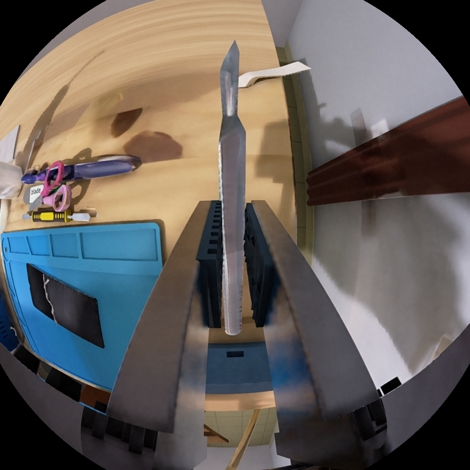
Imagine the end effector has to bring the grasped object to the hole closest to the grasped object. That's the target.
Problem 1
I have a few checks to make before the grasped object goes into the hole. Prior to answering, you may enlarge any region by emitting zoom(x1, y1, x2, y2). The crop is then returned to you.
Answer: zoom(170, 290, 270, 390)
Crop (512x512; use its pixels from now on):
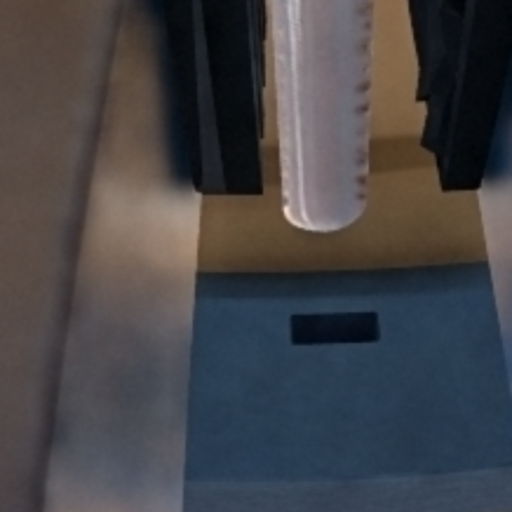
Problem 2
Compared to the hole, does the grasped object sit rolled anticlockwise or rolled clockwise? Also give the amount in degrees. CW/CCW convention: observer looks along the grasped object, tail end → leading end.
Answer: Clockwise, 1°
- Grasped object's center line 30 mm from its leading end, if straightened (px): (319, 66)
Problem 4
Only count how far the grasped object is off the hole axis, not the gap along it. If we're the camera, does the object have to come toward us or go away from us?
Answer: away from us
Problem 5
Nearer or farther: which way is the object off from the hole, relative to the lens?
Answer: Nearer
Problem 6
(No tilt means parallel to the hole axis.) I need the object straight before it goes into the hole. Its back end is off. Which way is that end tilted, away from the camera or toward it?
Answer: Away from the camera.
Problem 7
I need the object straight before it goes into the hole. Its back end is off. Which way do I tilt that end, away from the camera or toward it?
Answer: Toward the camera.
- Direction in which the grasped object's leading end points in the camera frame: [0.00, 0.92, 0.39]
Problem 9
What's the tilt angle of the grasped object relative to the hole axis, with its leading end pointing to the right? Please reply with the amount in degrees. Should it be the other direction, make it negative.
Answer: 0
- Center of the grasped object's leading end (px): (322, 226)
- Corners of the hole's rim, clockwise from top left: (289, 314), (377, 311), (380, 341), (289, 344)
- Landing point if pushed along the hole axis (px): (324, 337)
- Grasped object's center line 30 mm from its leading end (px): (320, 57)
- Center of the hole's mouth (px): (334, 328)
